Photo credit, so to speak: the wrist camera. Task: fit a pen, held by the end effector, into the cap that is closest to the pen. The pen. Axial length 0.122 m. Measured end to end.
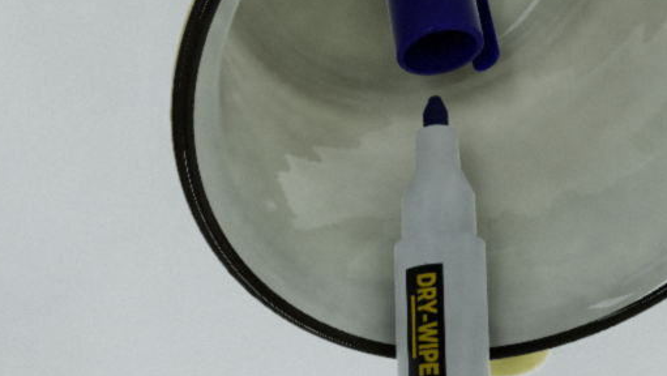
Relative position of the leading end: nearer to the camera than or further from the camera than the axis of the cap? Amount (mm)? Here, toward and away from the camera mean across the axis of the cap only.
0.0 mm

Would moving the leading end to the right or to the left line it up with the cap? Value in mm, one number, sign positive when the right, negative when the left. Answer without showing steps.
+2.3

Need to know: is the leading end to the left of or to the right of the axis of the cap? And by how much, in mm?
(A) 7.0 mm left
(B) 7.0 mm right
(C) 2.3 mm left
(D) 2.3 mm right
C

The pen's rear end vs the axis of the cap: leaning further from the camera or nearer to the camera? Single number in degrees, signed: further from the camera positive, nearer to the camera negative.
0

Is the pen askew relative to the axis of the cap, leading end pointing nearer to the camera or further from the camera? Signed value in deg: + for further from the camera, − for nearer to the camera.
0

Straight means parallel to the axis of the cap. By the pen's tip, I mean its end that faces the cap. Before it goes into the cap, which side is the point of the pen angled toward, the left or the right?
It's angled toward the right.

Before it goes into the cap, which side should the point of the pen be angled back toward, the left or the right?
It should be angled back toward the left.

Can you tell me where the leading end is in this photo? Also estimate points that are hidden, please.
(434, 95)

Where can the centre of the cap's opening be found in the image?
(440, 51)

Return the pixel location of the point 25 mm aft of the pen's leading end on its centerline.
(438, 227)

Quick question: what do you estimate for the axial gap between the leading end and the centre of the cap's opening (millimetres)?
8.4

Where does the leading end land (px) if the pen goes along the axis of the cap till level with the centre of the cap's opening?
(427, 55)

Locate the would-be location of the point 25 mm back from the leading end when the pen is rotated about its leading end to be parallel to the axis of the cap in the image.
(458, 224)
